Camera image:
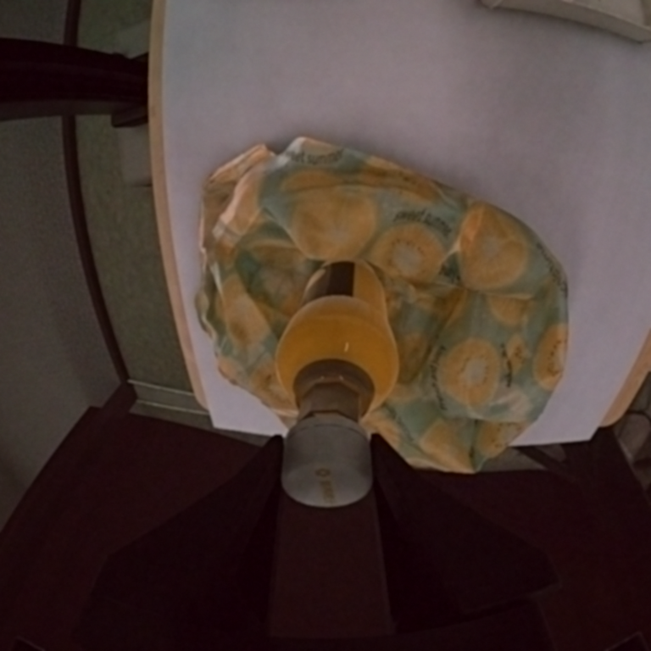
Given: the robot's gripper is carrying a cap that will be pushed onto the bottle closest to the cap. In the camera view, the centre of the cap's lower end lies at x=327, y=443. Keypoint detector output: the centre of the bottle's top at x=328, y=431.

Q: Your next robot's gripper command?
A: Swing the cap's rear end 5° left, pivoting on its leading end. Move the cap 1.7 mm away from the camera. Then guide it straight on.
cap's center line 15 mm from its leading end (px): x=326, y=477
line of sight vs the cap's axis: 52°
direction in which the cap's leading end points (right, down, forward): [0.01, -0.52, 0.86]
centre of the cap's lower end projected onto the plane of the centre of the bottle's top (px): x=329, y=429
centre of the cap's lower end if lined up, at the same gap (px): x=326, y=446
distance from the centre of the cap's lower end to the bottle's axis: 1.7 mm
